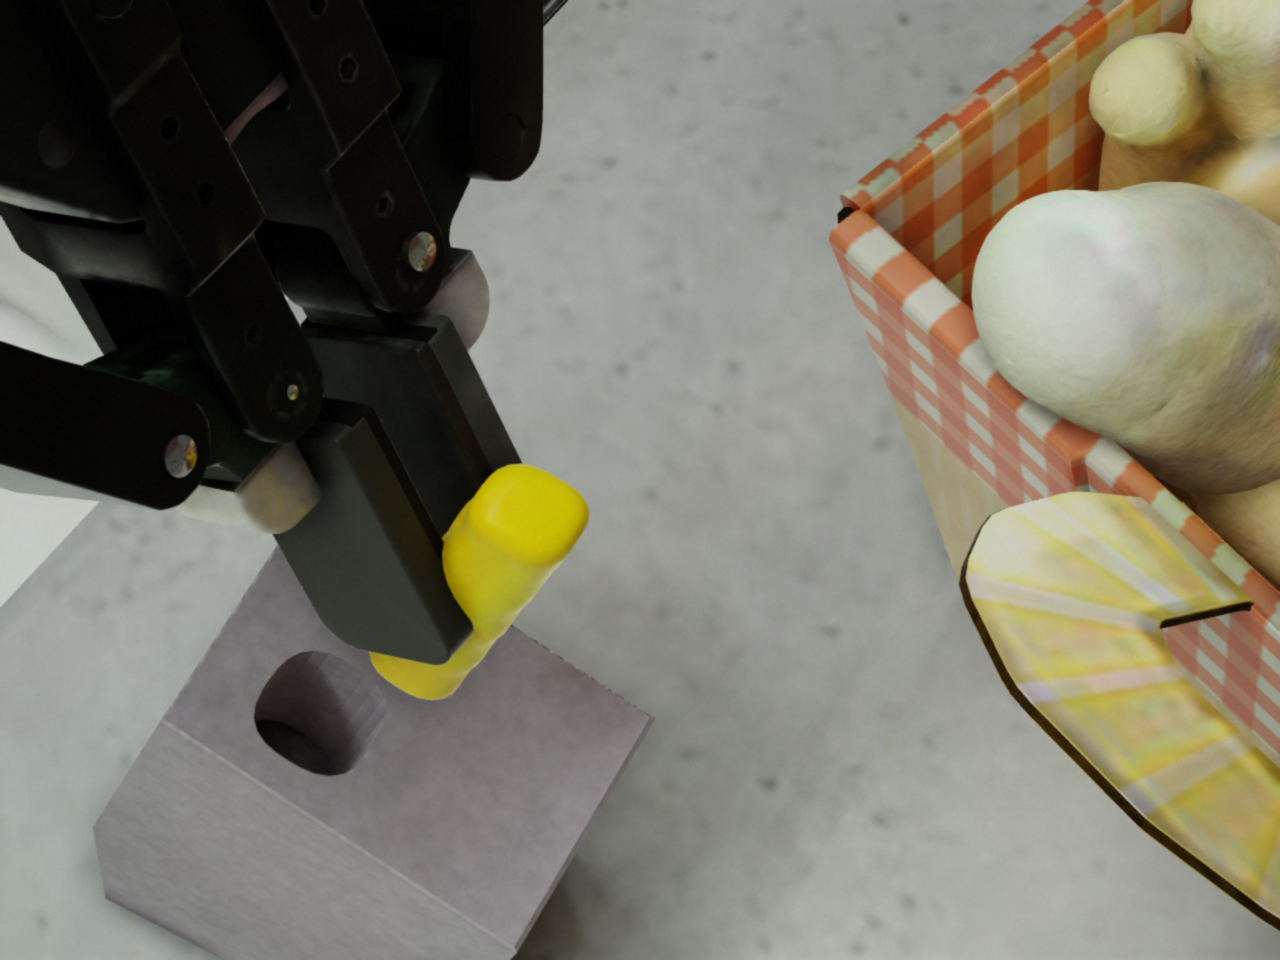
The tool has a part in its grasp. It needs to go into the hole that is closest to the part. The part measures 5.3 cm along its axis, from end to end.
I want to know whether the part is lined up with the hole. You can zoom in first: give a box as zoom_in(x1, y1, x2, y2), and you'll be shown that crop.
zoom_in(140, 460, 620, 940)
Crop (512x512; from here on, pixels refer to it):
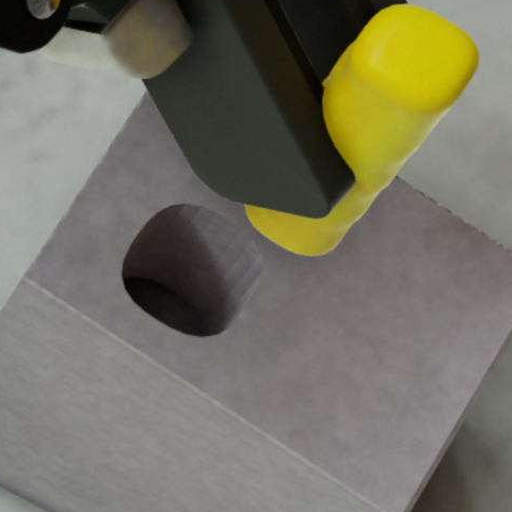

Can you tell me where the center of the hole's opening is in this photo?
(193, 270)

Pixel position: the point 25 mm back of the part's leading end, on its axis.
(353, 137)

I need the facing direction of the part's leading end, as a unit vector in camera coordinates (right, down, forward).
[-0.30, 0.37, 0.88]

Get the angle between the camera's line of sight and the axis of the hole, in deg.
24

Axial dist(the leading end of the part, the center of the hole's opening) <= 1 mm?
No

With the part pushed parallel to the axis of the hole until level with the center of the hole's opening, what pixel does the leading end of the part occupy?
(241, 282)

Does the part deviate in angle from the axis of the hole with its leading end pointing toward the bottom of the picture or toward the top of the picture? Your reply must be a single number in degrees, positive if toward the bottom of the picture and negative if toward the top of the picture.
-1

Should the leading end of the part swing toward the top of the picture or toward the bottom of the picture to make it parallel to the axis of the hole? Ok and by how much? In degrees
1 degree down

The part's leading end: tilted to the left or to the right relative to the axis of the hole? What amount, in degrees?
0 degrees

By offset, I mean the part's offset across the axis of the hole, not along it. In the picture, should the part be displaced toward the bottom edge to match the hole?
No

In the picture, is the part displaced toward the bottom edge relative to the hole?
Yes
